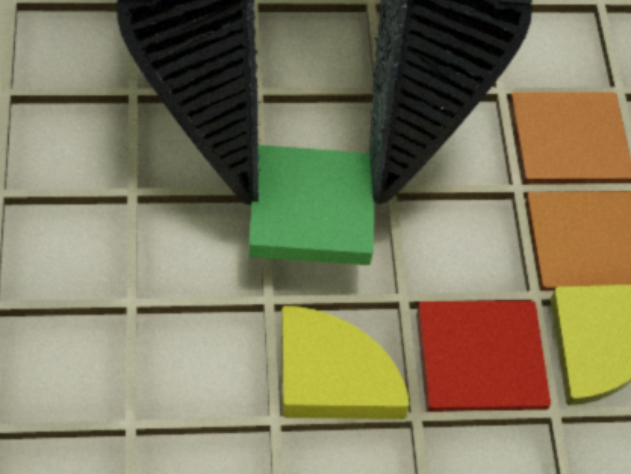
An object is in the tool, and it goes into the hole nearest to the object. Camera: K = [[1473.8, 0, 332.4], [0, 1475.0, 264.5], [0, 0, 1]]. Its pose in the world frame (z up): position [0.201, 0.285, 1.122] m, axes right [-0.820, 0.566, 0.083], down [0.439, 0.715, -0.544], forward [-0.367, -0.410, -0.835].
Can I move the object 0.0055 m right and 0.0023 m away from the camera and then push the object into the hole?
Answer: Not yet. Turn the object 5.5° counterclockwise, as seen from its tail end. Then make that move, and guide it straight in.
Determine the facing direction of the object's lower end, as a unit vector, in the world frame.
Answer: [0.00, -0.01, -1.00]
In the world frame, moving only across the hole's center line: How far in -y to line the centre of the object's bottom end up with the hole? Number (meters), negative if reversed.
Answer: -0.0018
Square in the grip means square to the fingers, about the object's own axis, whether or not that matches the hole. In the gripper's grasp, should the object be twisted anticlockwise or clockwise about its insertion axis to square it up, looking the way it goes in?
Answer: Anticlockwise
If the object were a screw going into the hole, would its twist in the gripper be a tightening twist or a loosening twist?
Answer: It would be a tightening twist of 5.3 degrees.
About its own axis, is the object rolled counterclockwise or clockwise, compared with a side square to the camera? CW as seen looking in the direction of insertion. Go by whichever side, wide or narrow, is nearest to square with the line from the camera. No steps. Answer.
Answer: Counterclockwise
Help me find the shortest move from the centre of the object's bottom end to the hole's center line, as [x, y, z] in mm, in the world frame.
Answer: [-5.6, 1.8, 0.0]
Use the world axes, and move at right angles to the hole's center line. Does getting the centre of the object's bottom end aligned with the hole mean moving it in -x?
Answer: Yes
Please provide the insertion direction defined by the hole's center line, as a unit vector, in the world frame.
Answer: [0.00, 0.00, -1.00]
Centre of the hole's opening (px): (332, 243)
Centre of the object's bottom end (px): (311, 210)
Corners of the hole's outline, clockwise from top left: (267, 193), (388, 192), (399, 294), (273, 296)
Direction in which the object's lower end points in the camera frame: [-0.08, 0.53, 0.84]
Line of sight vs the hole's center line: 34.2°
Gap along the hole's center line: 0.0149 m
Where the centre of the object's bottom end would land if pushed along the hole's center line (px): (307, 248)
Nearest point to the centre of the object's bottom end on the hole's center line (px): (337, 205)
